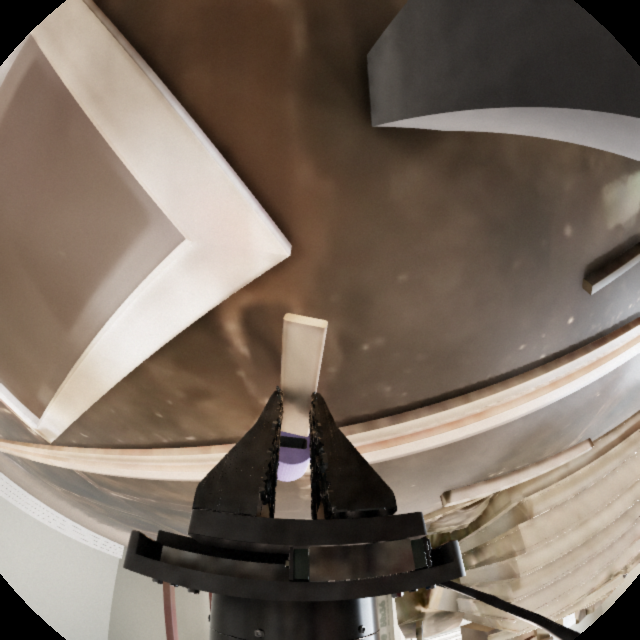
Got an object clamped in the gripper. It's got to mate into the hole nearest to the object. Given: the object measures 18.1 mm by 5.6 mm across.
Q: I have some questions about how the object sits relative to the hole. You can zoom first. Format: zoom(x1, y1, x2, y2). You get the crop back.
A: zoom(200, 340, 340, 480)
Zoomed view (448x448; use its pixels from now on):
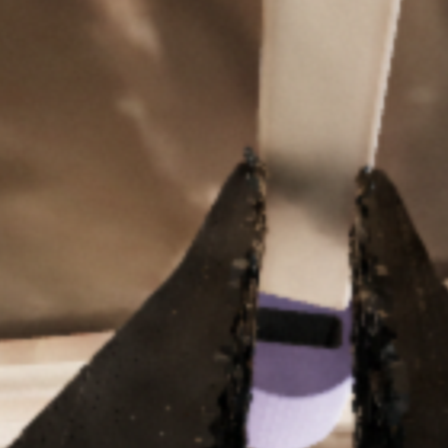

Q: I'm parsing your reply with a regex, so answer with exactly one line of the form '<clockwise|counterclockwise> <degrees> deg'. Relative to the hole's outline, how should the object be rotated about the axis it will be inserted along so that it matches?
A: counterclockwise 11 deg

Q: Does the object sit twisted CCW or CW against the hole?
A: It sits twisted 11° CW.

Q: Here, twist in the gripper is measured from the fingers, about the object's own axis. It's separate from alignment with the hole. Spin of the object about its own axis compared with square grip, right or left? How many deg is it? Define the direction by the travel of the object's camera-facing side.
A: left, 12 degrees

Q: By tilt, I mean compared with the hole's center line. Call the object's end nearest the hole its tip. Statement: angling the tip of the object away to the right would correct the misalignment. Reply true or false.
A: false

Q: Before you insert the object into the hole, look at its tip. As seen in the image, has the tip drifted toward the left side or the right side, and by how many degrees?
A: The right side, 5 degrees

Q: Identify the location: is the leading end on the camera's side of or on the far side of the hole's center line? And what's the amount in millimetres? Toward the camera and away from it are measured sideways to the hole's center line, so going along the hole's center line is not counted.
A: camera's side, 2.8 mm

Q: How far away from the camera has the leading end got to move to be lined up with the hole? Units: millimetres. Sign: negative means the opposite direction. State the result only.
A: 2.8
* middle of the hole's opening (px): [290, 327]
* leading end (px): [302, 288]
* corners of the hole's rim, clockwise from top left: [243, 305], [338, 316], [338, 348], [240, 337]
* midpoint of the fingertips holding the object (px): [310, 181]
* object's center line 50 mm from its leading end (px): [320, 106]
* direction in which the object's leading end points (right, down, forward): [-0.12, 0.82, 0.56]
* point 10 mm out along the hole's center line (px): [296, 303]
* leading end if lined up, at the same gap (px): [303, 276]
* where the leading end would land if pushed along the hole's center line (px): [289, 338]
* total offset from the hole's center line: 2.8 mm
